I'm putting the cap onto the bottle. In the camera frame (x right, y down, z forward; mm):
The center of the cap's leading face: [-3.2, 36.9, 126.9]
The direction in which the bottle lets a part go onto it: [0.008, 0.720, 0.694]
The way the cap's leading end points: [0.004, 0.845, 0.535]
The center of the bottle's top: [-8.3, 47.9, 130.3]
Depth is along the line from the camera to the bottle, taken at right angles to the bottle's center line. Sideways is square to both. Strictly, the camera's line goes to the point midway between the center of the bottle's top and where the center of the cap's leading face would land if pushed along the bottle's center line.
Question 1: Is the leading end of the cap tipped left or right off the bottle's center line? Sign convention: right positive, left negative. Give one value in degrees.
-1.4
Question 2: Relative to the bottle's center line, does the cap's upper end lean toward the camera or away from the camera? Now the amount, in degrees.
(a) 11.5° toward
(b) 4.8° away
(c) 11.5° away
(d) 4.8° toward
c
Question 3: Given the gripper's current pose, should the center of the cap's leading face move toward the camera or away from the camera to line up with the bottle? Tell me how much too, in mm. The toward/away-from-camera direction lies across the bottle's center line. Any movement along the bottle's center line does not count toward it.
toward, 5 mm
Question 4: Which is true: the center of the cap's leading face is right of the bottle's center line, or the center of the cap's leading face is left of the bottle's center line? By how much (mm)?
right, 6 mm
